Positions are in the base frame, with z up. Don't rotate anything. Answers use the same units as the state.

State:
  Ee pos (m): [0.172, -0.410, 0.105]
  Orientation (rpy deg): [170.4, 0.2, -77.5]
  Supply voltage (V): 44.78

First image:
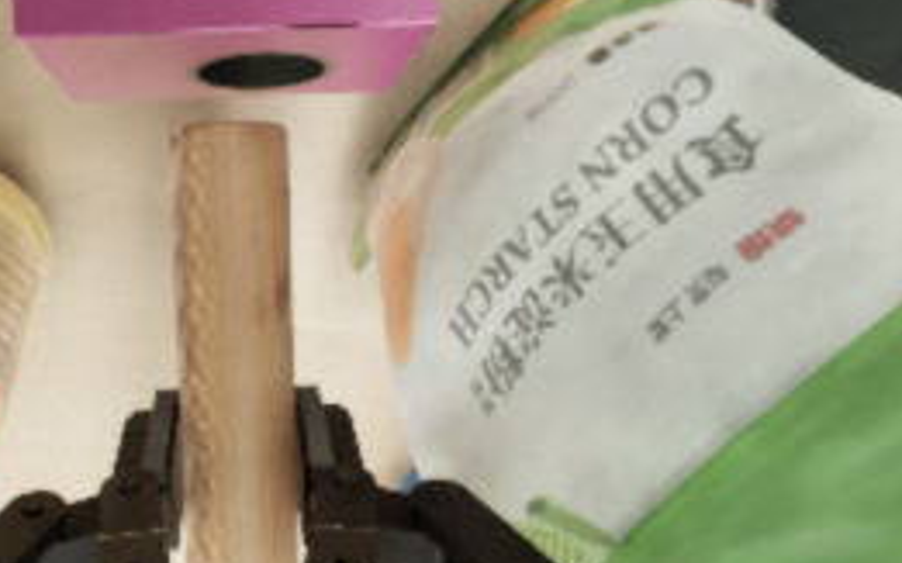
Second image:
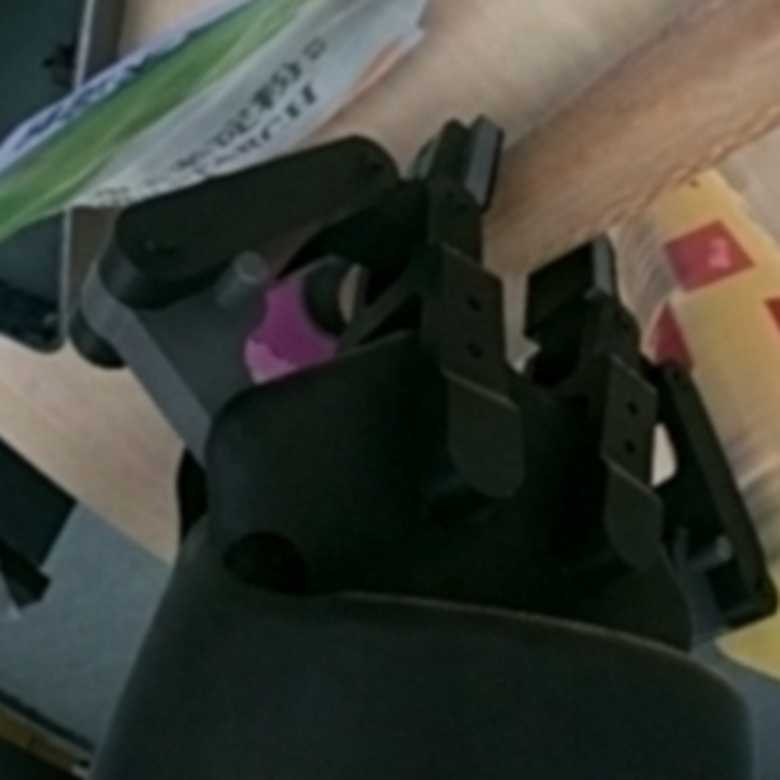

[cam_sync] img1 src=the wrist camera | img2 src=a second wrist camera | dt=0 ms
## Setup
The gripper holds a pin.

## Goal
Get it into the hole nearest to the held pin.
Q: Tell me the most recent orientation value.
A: [170.4, 0.2, -77.5]
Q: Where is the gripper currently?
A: [0.172, -0.410, 0.105]
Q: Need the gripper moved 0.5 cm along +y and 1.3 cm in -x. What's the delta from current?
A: [-0.013, 0.005, 0.000]
